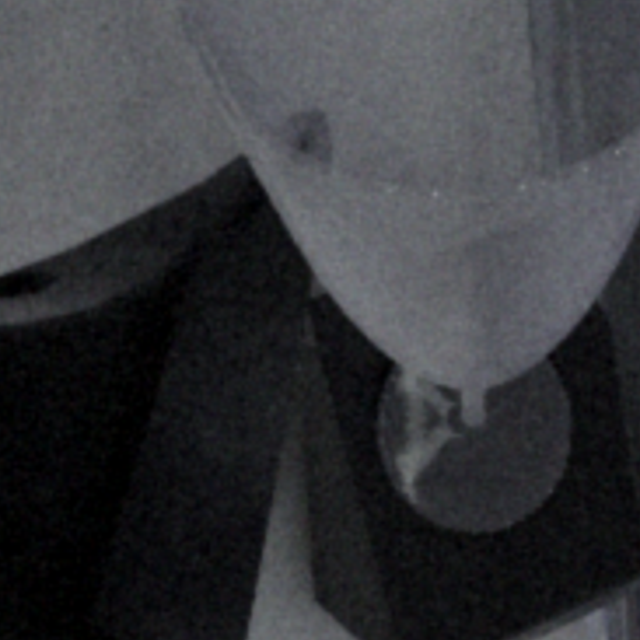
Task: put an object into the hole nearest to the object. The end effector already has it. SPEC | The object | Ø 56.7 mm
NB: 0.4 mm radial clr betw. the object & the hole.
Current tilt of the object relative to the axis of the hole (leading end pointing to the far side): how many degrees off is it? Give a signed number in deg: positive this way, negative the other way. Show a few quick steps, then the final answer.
If it were straight, the object would be seen about 15° from end-on
It's seen about 12° from end-on
Its rear end leans 15 - 12 = 3° to the near side, so its leading end points to the far side
Answer: 3
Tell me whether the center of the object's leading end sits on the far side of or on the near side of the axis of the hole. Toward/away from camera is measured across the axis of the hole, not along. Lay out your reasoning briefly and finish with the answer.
Leading end at (473, 420), hole at (469, 392)
Gap along the axis ≈ 3.4 mm
Pushed straight in, it lands at (473, 423)
Its miss has a component of 31.6 px to the near side
Scale that way ≈ 3.51 px/mm
Offset = 31.6 / 3.51 = 9.0 mm
Answer: Near side
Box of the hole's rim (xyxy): [374, 301, 564, 498]
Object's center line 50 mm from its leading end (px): (471, 373)
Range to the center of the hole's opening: 28.1 cm
